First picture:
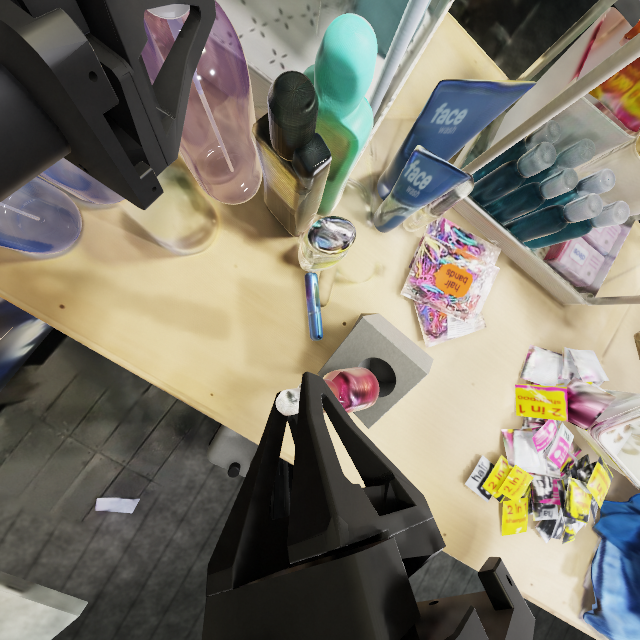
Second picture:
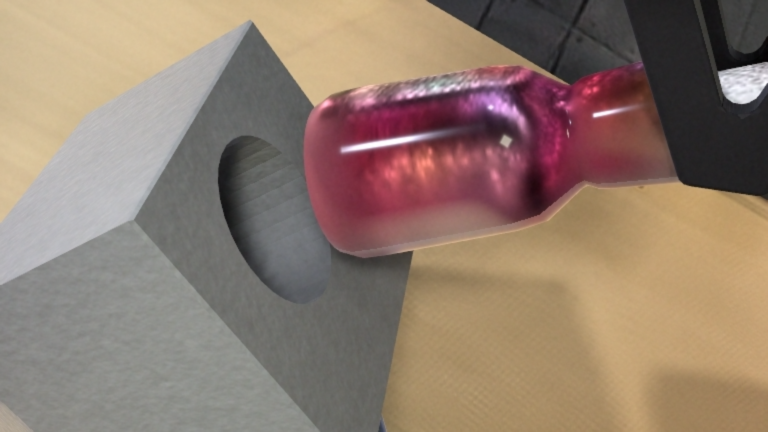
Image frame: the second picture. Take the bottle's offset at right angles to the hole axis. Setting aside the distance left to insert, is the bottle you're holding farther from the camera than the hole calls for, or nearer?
Farther
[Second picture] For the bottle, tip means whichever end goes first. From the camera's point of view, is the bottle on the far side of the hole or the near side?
The far side
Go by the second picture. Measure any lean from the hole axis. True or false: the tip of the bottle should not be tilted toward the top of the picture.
True
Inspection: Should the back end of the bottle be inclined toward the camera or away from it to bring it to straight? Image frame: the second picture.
The back end should be inclined 3° toward the camera.
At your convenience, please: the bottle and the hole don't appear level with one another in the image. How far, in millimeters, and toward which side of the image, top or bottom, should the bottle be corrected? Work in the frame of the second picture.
Toward the bottom, 2.5 mm
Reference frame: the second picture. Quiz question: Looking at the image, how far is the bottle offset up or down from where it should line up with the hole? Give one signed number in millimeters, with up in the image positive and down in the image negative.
+2.5 mm
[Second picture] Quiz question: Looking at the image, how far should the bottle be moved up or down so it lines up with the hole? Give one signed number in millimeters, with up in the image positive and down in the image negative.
-2.5 mm
